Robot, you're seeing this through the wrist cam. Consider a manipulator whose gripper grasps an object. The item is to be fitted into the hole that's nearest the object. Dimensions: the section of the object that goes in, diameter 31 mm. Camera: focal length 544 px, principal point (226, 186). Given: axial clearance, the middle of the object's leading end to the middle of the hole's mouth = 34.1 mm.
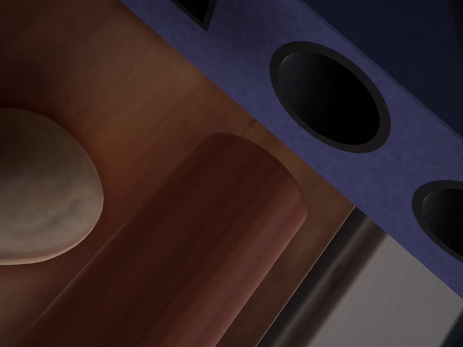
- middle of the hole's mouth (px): (326, 100)
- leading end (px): (253, 178)
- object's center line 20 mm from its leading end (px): (202, 241)
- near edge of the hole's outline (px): (351, 72)
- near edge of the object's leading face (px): (275, 152)
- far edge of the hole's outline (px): (305, 123)
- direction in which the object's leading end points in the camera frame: [0.58, -0.70, 0.43]
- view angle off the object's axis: 62.3°
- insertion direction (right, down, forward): [0.63, -0.70, 0.35]
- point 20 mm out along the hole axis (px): (282, 150)
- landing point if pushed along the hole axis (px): (333, 87)

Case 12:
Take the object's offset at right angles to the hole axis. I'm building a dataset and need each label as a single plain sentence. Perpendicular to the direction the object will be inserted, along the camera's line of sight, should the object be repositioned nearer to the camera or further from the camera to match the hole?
It should be repositioned further from the camera.

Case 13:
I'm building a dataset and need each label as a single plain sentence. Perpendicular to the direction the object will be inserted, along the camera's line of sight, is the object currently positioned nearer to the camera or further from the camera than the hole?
It is positioned nearer to the camera.

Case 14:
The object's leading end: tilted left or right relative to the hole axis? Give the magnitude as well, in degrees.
2.2° left

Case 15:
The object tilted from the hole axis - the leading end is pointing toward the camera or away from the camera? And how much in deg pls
4.7° away

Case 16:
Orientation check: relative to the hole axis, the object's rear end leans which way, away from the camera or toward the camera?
toward
